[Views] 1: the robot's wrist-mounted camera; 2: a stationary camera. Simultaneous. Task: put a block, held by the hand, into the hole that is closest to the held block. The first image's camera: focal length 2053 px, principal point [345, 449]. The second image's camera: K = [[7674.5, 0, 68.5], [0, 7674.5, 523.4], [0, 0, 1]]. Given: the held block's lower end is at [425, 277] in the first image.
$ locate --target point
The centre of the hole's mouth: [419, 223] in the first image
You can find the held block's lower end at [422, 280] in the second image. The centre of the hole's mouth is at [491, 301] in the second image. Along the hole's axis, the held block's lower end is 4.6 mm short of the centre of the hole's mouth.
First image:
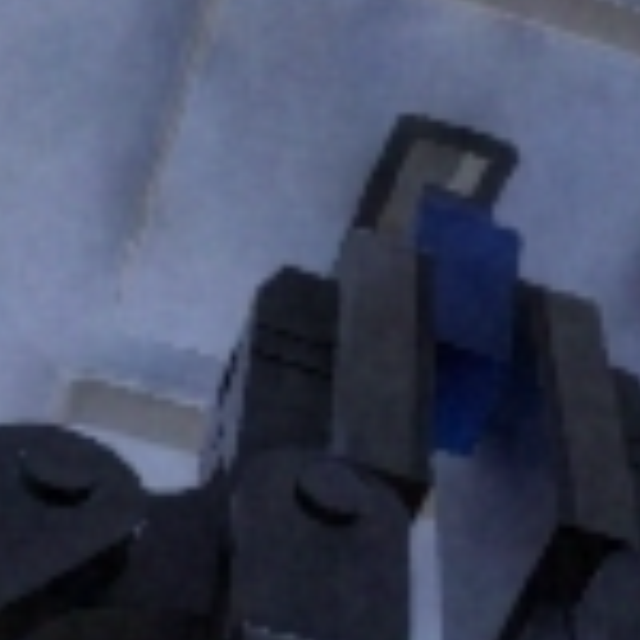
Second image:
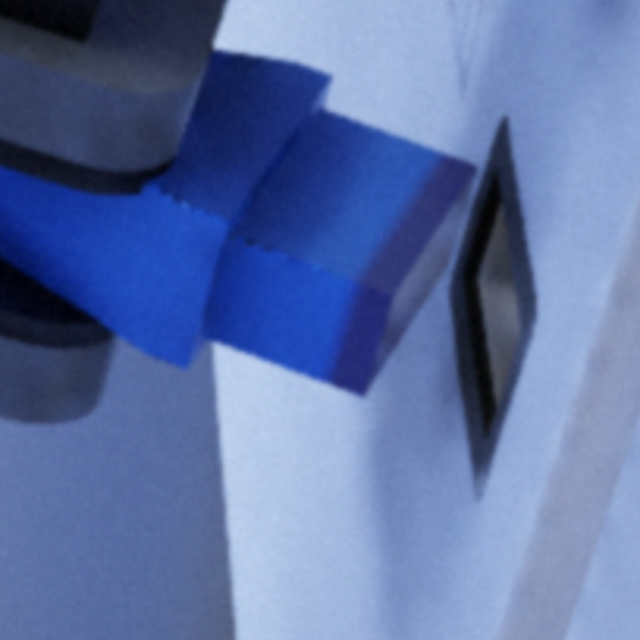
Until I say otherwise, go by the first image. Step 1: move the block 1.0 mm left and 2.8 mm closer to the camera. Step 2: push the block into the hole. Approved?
Not yet. Tilt the block's back end 5° left and 19° farther from the camera, pivoting on its leading end. Then make that move, and slide it straight in.
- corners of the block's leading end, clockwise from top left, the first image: [424, 181], [491, 201], [425, 369], [361, 350]
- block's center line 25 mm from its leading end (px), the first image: [440, 391]
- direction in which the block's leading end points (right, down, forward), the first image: [-0.02, -0.46, 0.89]
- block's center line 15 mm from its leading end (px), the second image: [172, 187]
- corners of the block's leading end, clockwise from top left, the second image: [479, 165], [449, 264], [363, 398], [394, 296]
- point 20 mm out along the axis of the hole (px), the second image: [145, 229]
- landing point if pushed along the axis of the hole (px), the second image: [502, 296]
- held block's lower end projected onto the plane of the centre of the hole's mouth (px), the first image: [427, 246]
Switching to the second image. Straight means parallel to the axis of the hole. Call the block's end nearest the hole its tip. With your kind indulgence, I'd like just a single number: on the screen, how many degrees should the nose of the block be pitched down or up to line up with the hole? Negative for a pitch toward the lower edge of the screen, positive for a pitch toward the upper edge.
+8°
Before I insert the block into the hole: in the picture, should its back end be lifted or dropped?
Dropped
